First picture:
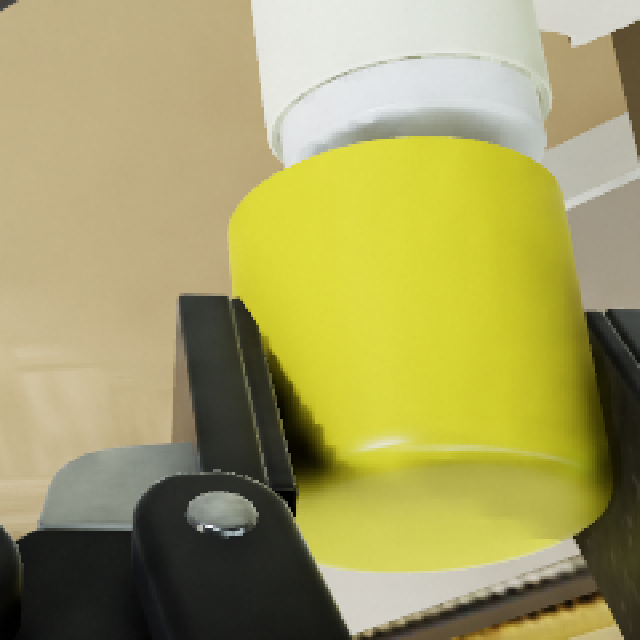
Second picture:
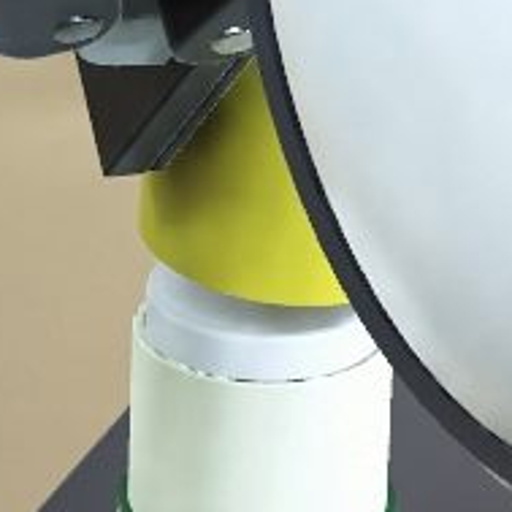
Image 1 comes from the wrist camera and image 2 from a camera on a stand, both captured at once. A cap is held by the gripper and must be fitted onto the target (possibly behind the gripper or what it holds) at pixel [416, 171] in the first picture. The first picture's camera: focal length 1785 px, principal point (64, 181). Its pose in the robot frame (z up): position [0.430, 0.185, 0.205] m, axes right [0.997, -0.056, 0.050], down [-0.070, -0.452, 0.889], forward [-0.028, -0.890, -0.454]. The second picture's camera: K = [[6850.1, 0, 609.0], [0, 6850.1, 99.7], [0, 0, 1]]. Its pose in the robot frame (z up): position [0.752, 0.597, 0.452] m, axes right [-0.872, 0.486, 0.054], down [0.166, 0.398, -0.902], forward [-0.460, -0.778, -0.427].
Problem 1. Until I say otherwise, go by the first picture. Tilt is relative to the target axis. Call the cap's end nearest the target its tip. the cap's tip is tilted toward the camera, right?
no
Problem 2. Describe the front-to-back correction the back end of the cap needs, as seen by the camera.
Leaning away from the camera
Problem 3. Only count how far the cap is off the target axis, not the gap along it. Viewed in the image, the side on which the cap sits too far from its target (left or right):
Left
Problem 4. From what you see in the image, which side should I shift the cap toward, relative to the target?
The right
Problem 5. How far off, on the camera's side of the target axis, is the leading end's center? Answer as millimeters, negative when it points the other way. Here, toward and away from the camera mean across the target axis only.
-0.2
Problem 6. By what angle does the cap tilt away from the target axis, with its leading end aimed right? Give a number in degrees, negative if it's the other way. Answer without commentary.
1
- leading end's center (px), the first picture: (393, 222)
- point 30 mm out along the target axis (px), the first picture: (464, 475)
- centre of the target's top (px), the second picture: (264, 281)
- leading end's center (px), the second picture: (286, 232)
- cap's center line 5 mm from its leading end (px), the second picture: (291, 190)
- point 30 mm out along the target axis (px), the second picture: (274, 19)
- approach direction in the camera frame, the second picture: [-0.05, 0.90, 0.43]
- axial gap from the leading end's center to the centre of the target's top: 4.9 mm
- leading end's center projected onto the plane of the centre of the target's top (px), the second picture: (285, 273)
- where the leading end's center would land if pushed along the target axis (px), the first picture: (386, 176)
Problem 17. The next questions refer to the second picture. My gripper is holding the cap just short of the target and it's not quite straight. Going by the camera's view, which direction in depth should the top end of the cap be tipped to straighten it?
Away from the camera
